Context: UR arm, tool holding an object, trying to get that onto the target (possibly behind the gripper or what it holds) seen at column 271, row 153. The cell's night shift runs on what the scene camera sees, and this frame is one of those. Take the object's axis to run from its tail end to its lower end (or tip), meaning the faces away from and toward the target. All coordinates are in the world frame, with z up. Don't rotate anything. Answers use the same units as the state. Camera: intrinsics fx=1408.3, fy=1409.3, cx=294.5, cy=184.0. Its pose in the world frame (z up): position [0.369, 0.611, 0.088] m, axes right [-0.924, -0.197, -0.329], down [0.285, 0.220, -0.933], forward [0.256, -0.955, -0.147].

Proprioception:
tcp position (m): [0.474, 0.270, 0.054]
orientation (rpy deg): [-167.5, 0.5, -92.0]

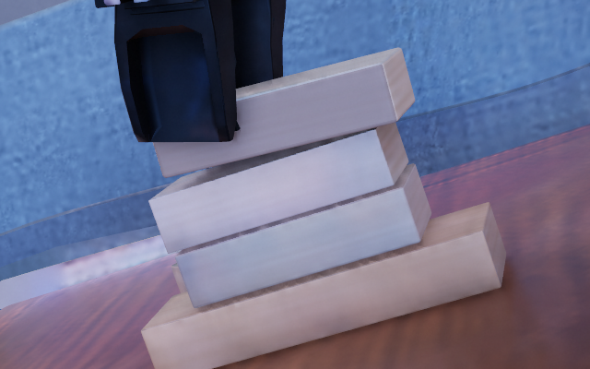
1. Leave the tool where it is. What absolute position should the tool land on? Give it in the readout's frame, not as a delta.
[0.474, 0.270, 0.054]
